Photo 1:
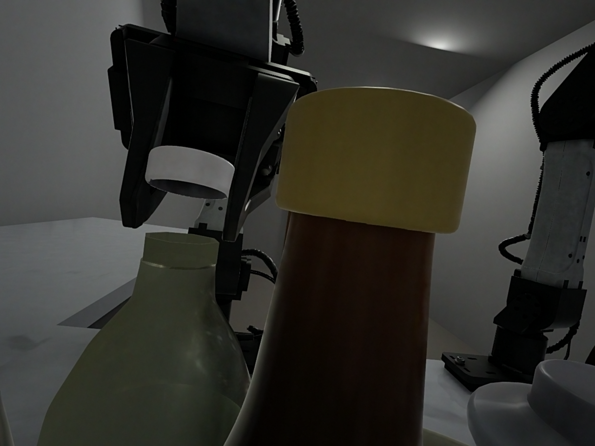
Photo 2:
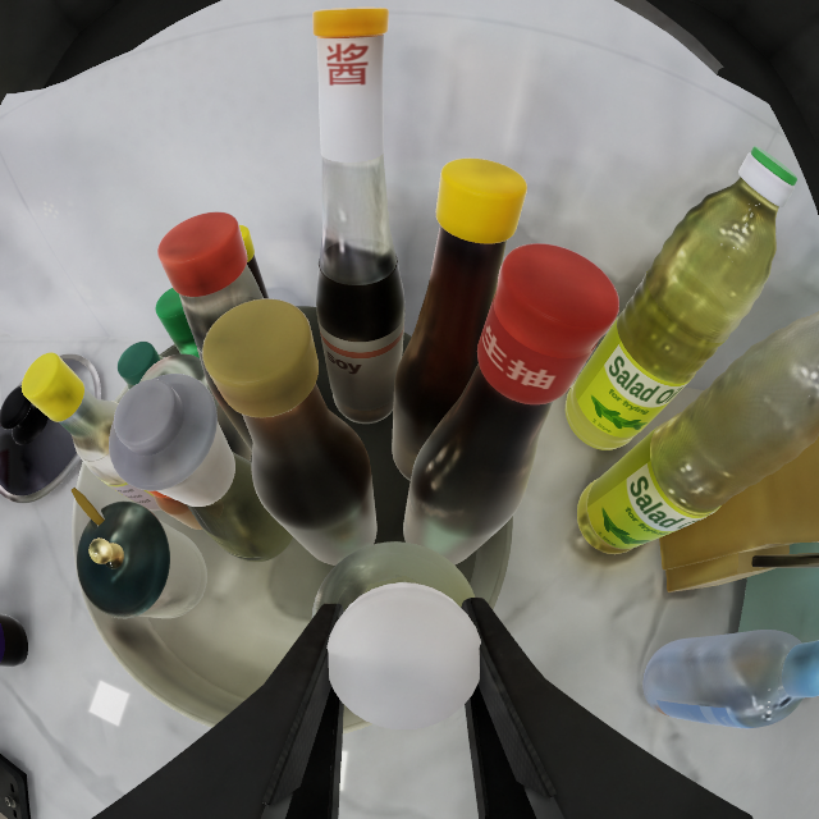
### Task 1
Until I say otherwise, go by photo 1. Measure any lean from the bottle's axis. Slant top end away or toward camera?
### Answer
toward

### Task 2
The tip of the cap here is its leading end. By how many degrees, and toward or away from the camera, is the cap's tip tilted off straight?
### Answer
11 degrees, toward the camera.

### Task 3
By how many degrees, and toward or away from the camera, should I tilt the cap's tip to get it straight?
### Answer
11 degrees, away from the camera.

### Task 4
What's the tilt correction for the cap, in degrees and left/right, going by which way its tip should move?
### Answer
3° right

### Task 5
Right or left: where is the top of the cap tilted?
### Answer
right

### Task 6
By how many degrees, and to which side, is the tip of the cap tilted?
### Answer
3° to the left

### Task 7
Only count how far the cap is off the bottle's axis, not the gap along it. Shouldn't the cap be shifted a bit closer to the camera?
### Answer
Yes

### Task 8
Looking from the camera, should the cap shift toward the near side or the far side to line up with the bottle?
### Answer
Near side

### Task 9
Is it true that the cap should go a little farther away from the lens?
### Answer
No
